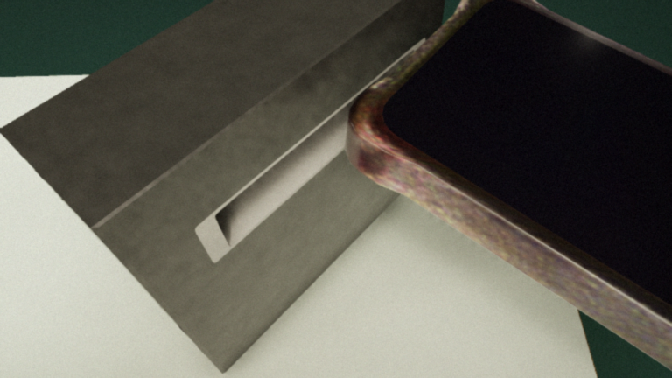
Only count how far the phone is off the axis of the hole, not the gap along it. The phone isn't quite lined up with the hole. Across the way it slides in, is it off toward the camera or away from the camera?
away

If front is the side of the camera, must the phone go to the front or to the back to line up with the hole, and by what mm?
To the front, 11.9 mm.

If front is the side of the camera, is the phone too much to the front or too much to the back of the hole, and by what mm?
Too much to the back, 11.9 mm.

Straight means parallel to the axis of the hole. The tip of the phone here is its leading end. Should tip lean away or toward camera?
away

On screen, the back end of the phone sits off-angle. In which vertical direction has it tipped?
Down

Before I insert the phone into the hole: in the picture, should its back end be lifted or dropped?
Lifted

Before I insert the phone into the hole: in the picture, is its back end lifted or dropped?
Dropped

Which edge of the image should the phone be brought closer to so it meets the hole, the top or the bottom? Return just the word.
bottom
